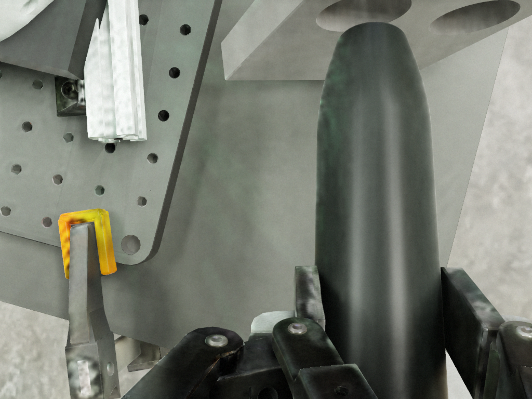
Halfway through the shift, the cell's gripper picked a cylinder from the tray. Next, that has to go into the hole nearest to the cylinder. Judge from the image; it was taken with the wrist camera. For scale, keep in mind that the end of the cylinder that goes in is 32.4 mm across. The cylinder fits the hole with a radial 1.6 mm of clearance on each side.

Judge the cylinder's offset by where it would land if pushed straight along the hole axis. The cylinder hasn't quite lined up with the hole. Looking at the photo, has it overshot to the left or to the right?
It has overshot to the right.
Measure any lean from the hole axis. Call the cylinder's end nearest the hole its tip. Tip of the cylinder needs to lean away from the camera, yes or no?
No
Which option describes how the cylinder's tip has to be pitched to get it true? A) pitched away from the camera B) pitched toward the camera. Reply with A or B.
B
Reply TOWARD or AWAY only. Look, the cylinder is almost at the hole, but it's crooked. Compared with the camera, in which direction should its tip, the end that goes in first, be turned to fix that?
TOWARD
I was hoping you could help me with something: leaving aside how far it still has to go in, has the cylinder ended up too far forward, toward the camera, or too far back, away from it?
forward
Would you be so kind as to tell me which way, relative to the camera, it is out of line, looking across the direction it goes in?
Toward the camera
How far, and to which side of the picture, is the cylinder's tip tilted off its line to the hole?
5.0° to the right
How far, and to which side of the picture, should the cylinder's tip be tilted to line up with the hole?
5.0° to the left
